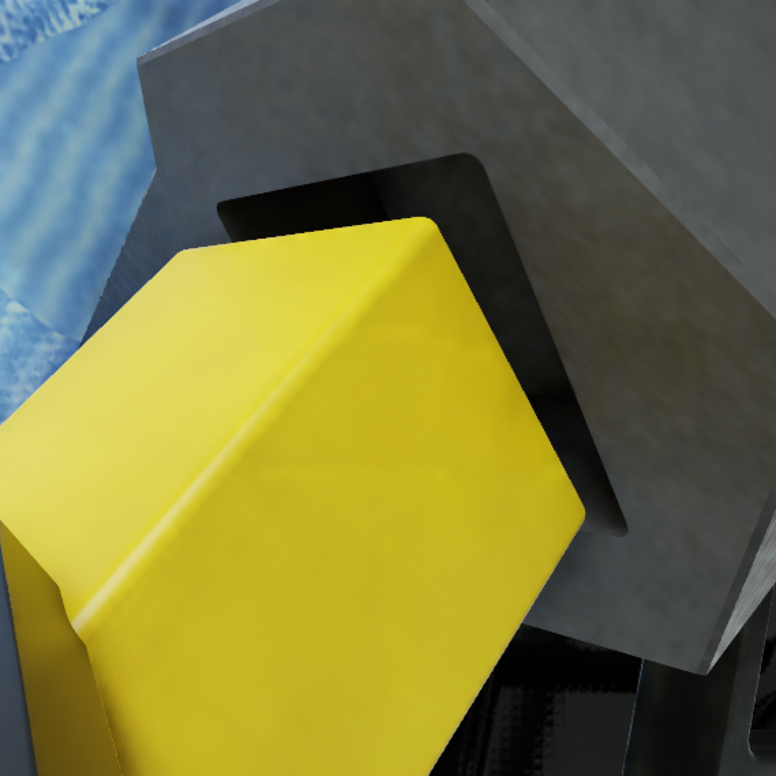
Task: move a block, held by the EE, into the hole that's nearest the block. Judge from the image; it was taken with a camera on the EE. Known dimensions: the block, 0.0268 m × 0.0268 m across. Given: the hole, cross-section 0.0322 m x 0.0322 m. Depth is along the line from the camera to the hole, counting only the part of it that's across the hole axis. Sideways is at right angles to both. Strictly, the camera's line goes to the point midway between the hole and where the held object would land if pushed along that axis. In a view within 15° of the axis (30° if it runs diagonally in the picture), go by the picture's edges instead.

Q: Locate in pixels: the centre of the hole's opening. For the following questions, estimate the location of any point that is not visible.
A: (403, 356)
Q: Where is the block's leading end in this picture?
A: (376, 372)
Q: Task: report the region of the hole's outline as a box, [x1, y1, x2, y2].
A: [212, 149, 633, 539]
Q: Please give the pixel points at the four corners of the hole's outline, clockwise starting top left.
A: (212, 203), (477, 149), (633, 539), (356, 488)
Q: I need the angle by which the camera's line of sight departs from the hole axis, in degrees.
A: 56
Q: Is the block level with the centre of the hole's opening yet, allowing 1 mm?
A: No
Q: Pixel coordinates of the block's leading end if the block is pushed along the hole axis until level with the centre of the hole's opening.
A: (425, 330)
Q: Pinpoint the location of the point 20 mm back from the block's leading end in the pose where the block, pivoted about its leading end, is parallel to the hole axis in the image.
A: (184, 533)
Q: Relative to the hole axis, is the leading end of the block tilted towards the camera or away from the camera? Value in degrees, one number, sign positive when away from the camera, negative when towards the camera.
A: 0
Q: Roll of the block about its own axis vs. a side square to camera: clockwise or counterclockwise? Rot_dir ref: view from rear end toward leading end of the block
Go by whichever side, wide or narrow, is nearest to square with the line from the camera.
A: Clockwise
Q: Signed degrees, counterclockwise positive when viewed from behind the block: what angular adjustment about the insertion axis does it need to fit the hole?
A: +2
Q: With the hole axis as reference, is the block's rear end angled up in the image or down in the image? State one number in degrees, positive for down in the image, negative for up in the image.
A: 9
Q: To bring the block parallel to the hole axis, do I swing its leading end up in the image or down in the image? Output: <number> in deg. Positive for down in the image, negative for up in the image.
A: 9
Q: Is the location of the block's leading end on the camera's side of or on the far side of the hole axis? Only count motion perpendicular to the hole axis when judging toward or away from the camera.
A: Camera's side
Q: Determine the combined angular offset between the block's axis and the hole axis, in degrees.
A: 9
